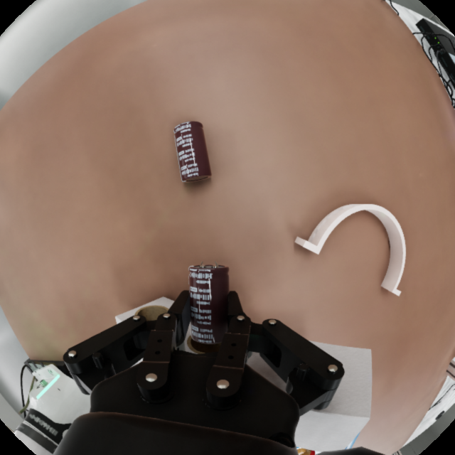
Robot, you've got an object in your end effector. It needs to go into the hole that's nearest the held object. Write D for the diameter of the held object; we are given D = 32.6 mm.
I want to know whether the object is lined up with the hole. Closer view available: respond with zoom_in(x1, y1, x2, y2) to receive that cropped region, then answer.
zoom_in(140, 260, 290, 410)
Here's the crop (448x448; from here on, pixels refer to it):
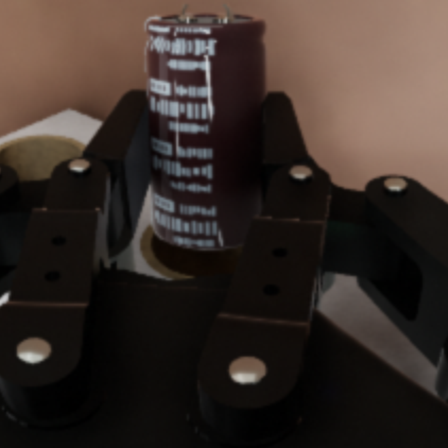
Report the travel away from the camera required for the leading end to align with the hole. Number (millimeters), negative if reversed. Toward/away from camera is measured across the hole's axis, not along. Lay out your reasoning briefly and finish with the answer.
Leading end at (210, 227), hole at (210, 240)
Gap along the axis ≈ 5.2 mm
Pushed straight in, it lands at (210, 241)
Its miss has a component of 0.2 px toward the camera
Scale that way ≈ 2.04 px/mm
Offset = 0.2 / 2.04 = 0.1 mm
Final answer: 0.1
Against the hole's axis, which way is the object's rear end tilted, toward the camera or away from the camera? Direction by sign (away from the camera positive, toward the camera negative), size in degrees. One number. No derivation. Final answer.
12
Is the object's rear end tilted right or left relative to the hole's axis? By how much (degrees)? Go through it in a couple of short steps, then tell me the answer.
Leading end at (210, 227)
50 mm back along its center line: (206, 57)
If it were straight, that would be at (202, 67)
The difference has a component of 4.7 px right
At about 3.84 px/mm, that's 4.7 / 3.84 = 1.2 mm
Its rear end leans asin(1.2 / 50) = 1° that way, so its leading end points left
Final answer: 1° right
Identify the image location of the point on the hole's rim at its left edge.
(151, 242)
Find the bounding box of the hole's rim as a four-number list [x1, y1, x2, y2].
[150, 208, 269, 277]
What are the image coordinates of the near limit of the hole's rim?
(212, 278)
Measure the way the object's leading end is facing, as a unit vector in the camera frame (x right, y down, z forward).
[0.01, 1.00, -0.10]
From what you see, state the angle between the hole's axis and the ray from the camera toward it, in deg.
52
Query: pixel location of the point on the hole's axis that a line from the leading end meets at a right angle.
(209, 226)
